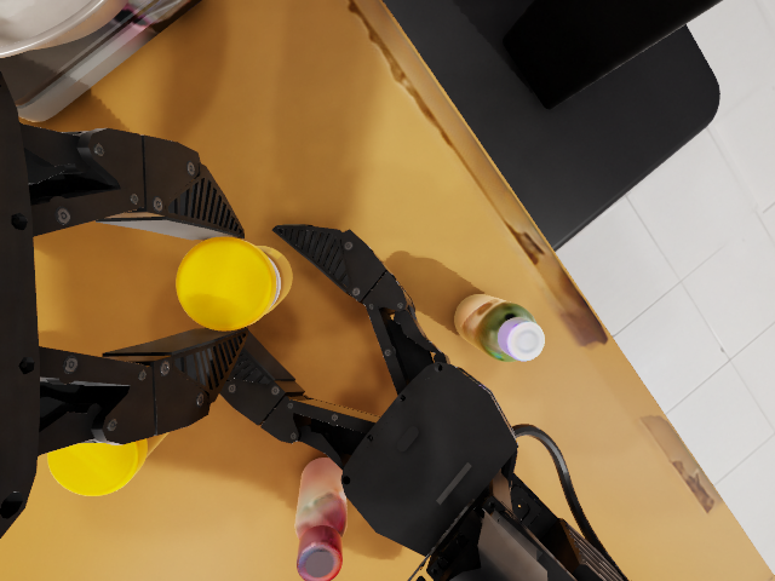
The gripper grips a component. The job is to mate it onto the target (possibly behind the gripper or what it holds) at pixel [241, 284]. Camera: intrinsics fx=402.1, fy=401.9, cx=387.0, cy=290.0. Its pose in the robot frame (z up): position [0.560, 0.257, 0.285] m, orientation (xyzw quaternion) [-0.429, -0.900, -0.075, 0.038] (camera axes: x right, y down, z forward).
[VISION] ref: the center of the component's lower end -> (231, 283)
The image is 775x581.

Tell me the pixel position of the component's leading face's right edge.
(277, 283)
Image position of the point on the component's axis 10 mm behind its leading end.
(224, 283)
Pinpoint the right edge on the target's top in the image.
(279, 284)
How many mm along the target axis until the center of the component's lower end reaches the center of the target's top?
Can't tell exactly from nearly end-on: about 0 to 19 mm. A side view would settle it.
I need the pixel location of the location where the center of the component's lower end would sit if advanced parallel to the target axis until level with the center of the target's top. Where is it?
(238, 281)
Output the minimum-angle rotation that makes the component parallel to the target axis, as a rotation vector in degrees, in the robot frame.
[-6, 1, 0]
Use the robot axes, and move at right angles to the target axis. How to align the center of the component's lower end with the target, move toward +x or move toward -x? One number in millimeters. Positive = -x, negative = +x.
-0.2
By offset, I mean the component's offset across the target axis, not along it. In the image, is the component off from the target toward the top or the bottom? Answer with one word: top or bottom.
top
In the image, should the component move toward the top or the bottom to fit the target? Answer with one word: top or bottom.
bottom
